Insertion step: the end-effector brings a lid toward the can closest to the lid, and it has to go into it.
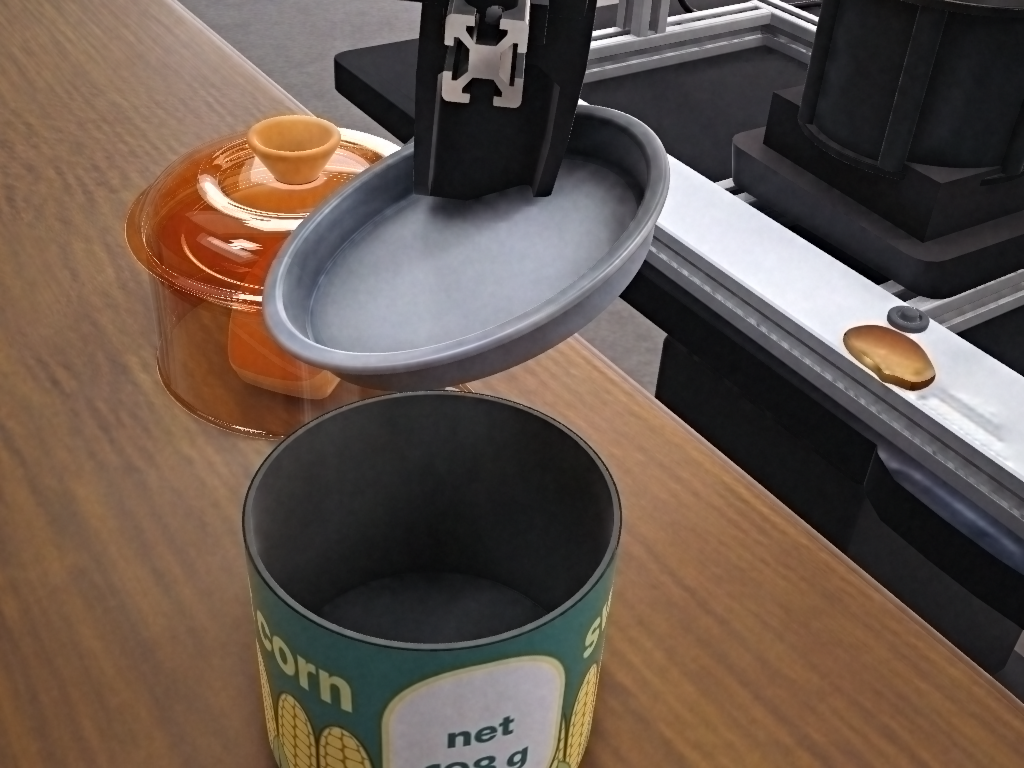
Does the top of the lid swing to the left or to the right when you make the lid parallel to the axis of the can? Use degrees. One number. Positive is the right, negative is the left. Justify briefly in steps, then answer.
Lower end at (476, 264)
10 mm back along its center line: (453, 213)
If it were straight, that would be at (478, 208)
The difference has a component of 24.9 px to the left
At about 6.49 px/mm, that's 24.9 / 6.49 = 3.8 mm
Its top leans asin(3.8 / 10) = 22° that way, so its lower end points to the right
Final answer: 22

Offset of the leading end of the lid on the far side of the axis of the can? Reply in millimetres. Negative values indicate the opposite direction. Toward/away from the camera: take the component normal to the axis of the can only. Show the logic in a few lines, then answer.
Lower end at (476, 264), can at (434, 504)
Gap along the axis ≈ 40.8 mm
Pushed straight in, it lands at (468, 458)
Its miss has a component of 46.6 px further from the camera
Scale that way ≈ 3.79 px/mm
Offset = 46.6 / 3.79 = 12.3 mm
Final answer: 12.3

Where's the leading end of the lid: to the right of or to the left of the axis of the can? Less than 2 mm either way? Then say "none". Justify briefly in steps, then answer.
Lower end at (476, 264), can at (434, 504)
Gap along the axis ≈ 40.8 mm
Pushed straight in, it lands at (468, 458)
Its miss has a component of 32.7 px to the right
Scale that way ≈ 5.67 px/mm
Offset = 32.7 / 5.67 = 5.8 mm
Final answer: Right

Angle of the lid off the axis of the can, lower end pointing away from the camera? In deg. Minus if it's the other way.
3
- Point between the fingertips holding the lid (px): (480, 158)
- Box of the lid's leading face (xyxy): [306, 157, 657, 393]
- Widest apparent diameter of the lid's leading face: 374 px
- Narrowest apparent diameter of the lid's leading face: 195 px
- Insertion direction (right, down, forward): [-0.05, 0.80, 0.60]
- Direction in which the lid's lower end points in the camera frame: [0.33, 0.72, 0.60]
